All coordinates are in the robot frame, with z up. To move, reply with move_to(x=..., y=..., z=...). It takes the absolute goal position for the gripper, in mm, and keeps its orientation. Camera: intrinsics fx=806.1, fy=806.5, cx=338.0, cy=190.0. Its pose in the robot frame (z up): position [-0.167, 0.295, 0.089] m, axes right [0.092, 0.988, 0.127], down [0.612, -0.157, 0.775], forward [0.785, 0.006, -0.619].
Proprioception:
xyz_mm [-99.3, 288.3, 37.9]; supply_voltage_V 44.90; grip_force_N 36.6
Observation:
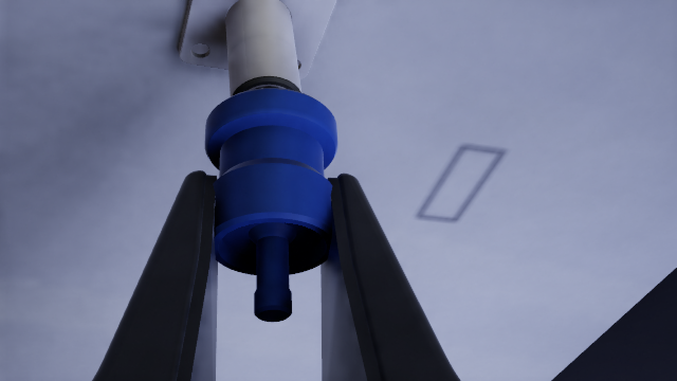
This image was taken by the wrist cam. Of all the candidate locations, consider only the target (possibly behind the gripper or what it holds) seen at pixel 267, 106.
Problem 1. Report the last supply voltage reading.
44.90 V
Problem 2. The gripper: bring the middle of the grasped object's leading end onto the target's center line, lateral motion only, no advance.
move_to(x=-96.1, y=287.8, z=37.9)
